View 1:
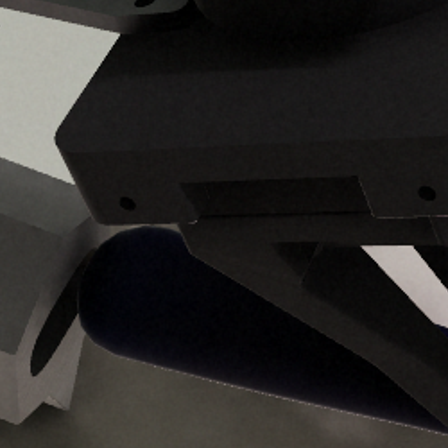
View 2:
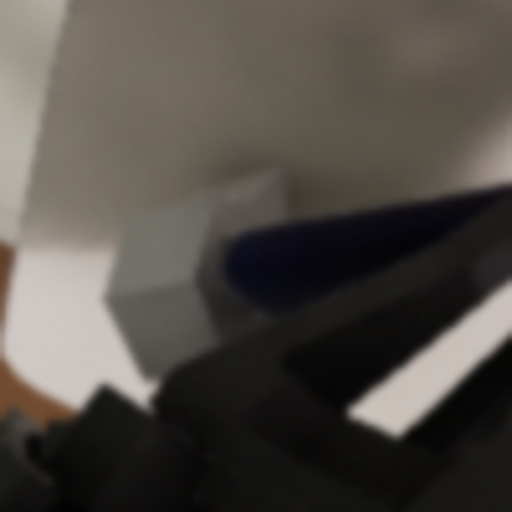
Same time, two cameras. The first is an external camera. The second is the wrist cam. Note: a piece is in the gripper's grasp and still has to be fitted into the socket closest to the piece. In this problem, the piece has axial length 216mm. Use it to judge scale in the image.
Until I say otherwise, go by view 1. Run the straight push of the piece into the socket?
No. Tilt the piece's back end 4 degrees down in the image, pivoting on its leading end. Move the piece 7.3 mm down in the image. Then push it straight in.
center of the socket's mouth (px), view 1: [65, 311]
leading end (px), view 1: [86, 274]
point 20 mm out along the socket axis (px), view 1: [169, 351]
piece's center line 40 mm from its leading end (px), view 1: [301, 339]
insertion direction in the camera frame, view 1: [-0.93, -0.35, 0.14]
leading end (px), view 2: [239, 283]
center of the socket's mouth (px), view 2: [255, 283]
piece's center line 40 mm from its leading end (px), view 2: [405, 252]
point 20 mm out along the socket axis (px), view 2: [335, 268]
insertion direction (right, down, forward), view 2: [-0.82, 0.16, 0.55]
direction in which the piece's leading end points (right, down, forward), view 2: [-0.78, 0.15, 0.60]
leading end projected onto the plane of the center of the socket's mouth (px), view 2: [235, 284]
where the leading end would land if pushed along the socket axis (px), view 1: [80, 272]
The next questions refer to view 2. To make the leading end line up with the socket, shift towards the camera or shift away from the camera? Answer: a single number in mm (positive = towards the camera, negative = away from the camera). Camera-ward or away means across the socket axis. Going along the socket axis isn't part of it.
-7.3
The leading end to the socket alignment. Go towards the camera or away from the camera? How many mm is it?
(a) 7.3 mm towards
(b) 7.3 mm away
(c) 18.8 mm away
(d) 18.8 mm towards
b
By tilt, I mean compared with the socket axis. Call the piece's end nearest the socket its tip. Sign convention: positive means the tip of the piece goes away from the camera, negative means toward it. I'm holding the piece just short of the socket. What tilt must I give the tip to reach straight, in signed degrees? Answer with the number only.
-4
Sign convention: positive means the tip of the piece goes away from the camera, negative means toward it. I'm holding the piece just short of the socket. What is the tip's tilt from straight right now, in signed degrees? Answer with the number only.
4
